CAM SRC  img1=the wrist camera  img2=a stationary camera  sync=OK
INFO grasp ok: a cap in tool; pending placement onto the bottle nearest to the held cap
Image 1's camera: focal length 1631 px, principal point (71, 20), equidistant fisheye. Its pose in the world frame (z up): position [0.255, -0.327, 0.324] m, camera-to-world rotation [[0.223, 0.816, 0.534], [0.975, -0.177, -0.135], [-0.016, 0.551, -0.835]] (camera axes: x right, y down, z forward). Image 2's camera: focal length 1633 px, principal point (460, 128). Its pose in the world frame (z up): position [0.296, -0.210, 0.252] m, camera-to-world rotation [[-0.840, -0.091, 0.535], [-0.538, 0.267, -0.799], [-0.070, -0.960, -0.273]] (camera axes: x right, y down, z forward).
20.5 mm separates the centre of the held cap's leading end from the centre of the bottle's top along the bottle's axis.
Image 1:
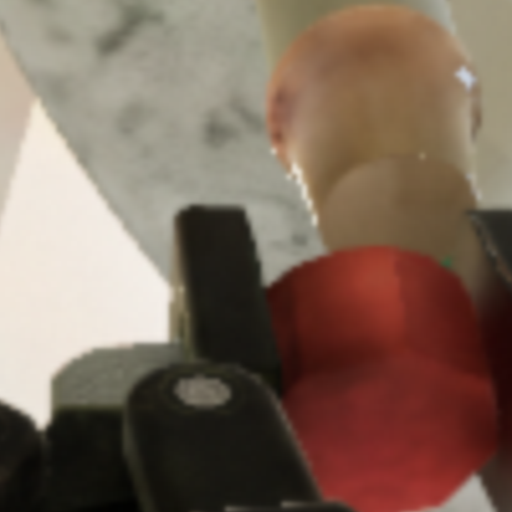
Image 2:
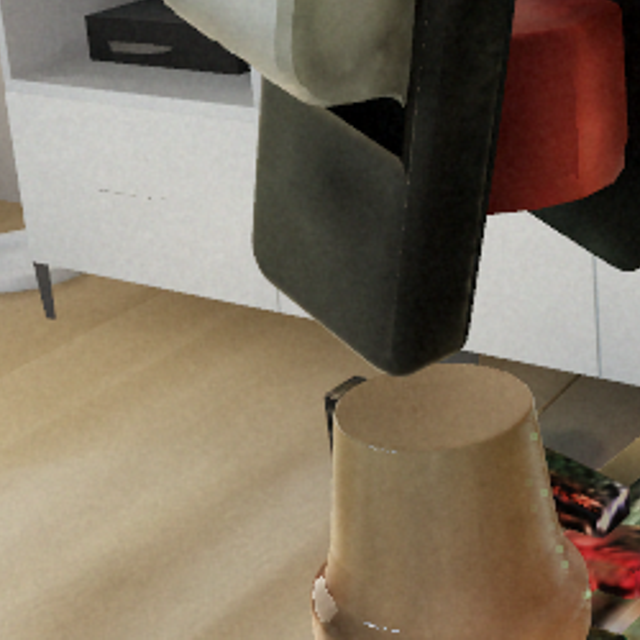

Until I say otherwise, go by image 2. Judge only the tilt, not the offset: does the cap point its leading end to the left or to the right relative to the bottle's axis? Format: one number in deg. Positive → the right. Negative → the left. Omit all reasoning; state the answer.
0
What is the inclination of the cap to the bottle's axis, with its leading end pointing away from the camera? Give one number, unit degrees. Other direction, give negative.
0
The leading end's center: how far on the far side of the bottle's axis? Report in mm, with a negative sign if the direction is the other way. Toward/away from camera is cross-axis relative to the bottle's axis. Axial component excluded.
+3.8
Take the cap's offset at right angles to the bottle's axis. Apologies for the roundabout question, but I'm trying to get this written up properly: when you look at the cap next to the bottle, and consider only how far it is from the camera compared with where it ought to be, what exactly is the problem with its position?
It's too far from the camera
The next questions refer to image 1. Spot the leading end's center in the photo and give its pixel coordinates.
(357, 337)
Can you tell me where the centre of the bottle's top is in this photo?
(398, 217)
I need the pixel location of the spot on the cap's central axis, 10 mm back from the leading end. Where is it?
(370, 410)
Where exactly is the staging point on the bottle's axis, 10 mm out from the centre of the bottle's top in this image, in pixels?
(412, 278)
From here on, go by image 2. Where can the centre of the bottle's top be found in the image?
(433, 404)
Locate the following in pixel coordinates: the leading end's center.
(487, 170)
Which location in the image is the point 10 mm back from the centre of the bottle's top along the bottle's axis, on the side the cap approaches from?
(424, 300)
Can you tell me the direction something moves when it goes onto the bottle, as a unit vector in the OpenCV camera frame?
[0.07, 0.96, 0.27]
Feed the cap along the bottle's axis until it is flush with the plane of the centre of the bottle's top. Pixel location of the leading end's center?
(501, 380)
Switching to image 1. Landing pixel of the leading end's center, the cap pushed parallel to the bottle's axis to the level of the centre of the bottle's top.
(335, 207)
